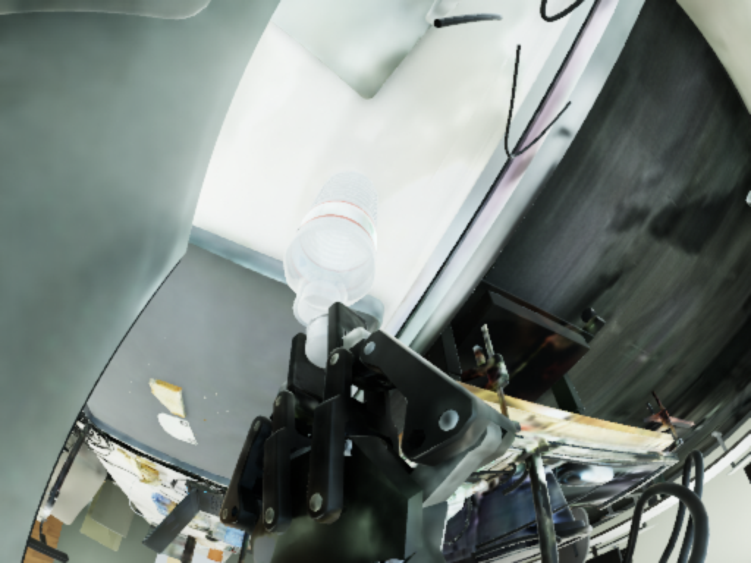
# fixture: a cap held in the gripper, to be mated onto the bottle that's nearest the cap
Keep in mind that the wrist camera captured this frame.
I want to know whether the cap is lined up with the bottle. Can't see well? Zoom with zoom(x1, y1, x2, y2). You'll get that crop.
zoom(250, 240, 400, 390)
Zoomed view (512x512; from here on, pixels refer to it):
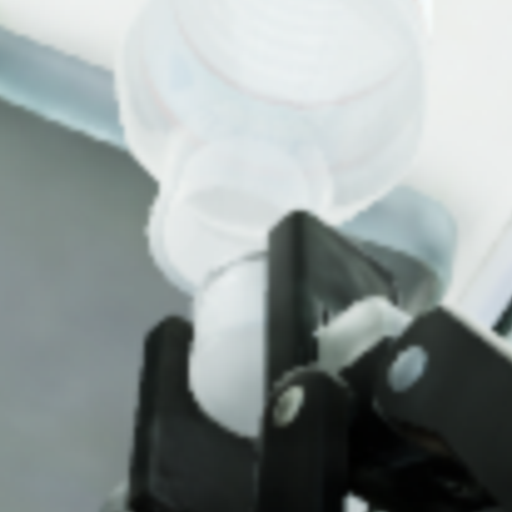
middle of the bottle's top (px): x=231, y=244
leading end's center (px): x=278, y=313
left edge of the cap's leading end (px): x=193, y=298
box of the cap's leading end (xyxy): [193, 244, 363, 376]
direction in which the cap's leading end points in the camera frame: [-0.06, -0.52, 0.85]
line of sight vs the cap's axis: 40.4 degrees
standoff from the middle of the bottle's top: 4 mm
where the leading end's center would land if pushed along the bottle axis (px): x=281, y=298
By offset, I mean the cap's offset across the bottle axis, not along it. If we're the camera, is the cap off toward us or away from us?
away from us
